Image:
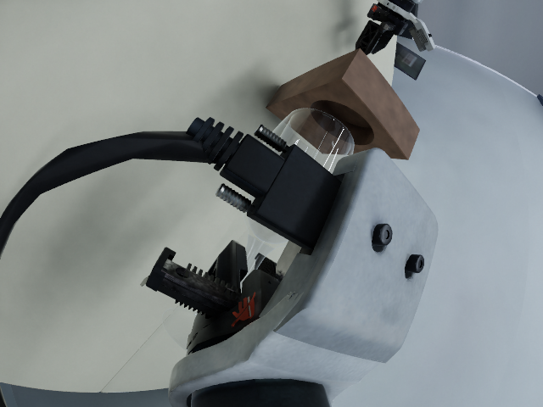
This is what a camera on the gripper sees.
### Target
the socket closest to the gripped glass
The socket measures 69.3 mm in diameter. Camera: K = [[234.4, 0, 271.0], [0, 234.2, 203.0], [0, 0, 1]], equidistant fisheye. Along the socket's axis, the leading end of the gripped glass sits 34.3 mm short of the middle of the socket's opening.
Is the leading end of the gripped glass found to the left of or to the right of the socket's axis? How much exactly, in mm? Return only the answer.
Left, 12.0 mm
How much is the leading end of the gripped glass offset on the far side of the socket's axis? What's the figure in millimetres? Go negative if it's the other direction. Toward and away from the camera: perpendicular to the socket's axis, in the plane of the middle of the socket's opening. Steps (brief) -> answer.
Leading end at (320, 133), socket at (341, 124)
Gap along the axis ≈ 34.3 mm
Pushed straight in, it lands at (338, 102)
Its miss has a component of 17.1 px nearer to the camera
Scale that way ≈ 0.52 px/mm
Offset = 17.1 / 0.52 = 32.9 mm
Final answer: -32.9
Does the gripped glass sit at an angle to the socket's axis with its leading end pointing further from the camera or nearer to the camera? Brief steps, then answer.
If it were straight, the gripped glass would be seen about 67° from end-on
It's seen about 57° from end-on
Its tail end leans 67 - 57 = 10° nearer to the camera, so its leading end points further from the camera
Final answer: Further
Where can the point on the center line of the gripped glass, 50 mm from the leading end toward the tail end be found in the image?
(292, 185)
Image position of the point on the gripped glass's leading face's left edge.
(288, 117)
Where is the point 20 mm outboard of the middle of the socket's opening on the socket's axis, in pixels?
(332, 140)
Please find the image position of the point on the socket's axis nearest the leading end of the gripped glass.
(325, 152)
